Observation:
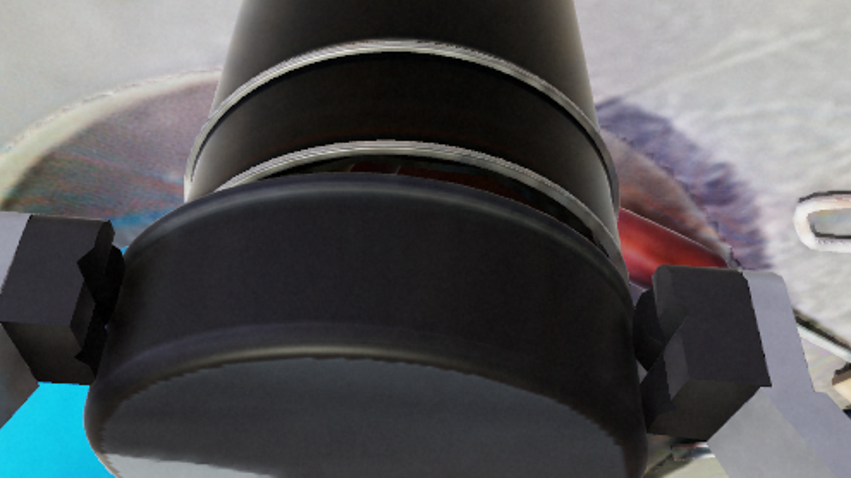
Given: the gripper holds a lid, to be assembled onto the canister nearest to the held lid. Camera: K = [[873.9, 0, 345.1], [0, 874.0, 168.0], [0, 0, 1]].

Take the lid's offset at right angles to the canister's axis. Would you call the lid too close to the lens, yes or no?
Yes
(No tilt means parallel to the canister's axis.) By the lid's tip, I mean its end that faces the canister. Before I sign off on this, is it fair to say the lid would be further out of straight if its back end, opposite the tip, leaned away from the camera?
Yes
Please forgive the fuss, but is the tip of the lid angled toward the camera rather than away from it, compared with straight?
Yes
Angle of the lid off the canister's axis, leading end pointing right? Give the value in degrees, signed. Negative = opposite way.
-1
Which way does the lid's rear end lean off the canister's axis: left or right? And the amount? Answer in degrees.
1° right
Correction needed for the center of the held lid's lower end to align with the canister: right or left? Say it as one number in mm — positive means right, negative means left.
4.0
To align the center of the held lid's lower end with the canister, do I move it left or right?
Right
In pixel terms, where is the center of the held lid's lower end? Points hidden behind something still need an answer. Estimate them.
[368, 330]
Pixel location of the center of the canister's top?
[393, 314]
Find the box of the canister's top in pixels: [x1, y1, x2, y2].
[166, 146, 632, 431]
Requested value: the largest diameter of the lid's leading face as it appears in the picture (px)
520
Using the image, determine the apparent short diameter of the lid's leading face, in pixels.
257
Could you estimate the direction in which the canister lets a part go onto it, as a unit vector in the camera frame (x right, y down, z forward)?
[0.08, -0.70, 0.71]
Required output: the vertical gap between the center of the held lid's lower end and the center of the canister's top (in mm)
8.0
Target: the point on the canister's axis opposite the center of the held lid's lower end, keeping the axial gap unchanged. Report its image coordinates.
[391, 353]
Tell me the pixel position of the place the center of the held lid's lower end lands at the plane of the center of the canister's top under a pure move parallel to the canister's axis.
[371, 290]
